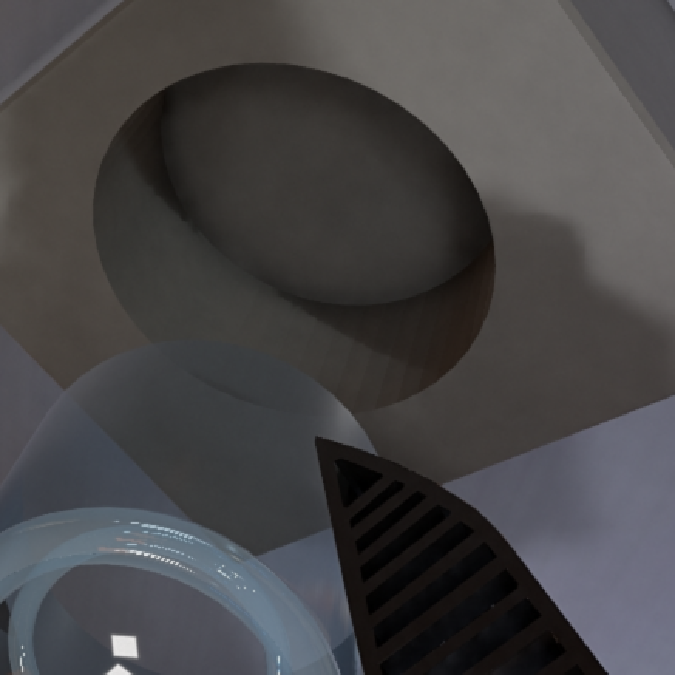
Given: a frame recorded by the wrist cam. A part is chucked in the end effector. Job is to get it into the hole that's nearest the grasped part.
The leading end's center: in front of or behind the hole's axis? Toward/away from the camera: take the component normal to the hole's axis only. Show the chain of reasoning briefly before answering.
Leading end at (203, 519), hole at (284, 256)
Gap along the axis ≈ 15.9 mm
Pushed straight in, it lands at (237, 440)
Its miss has a component of 186.3 px away from the viewer
Scale that way ≈ 5.63 px/mm
Offset = 186.3 / 5.63 = 33.1 mm
=> behind
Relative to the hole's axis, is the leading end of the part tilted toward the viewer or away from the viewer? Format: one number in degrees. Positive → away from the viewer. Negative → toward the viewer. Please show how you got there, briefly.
If it were straight, the part would be seen about 50° from end-on
It's seen about 29° from end-on
Its rear end leans 50 - 29 = 21° toward the viewer, so its leading end points away from the viewer
=> 21
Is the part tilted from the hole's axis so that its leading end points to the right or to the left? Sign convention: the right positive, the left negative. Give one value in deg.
0
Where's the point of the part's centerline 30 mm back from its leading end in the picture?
(152, 646)
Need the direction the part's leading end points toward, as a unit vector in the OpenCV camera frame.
[0.17, -0.28, 0.95]
